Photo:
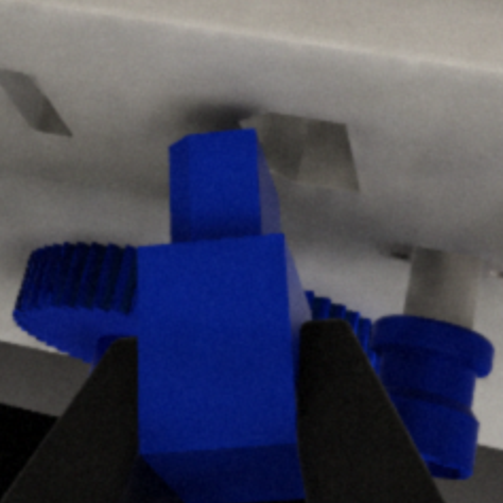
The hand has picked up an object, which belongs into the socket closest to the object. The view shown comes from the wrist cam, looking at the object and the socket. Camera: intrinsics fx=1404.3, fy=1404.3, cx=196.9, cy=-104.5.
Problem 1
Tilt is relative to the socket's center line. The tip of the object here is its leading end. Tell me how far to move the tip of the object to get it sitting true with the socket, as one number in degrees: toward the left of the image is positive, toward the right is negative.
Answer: -15°
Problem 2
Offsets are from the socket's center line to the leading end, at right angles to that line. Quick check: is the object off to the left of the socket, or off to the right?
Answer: It's off to the left.
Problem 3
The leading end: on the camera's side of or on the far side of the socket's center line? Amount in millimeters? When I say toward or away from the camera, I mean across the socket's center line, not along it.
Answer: 4 mm to the camera's side
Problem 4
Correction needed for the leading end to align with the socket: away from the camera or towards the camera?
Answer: away
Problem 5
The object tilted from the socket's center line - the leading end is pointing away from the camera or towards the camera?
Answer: away
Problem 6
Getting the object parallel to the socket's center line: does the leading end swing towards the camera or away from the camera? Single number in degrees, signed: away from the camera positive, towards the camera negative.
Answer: -6
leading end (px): [224, 169]
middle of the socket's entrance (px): [299, 153]
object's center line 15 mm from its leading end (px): [232, 336]
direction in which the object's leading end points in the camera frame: [-0.03, -0.83, 0.56]
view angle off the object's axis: 67°
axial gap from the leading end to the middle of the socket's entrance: 5 mm
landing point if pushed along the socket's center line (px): [235, 121]
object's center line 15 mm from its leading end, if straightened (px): [185, 335]
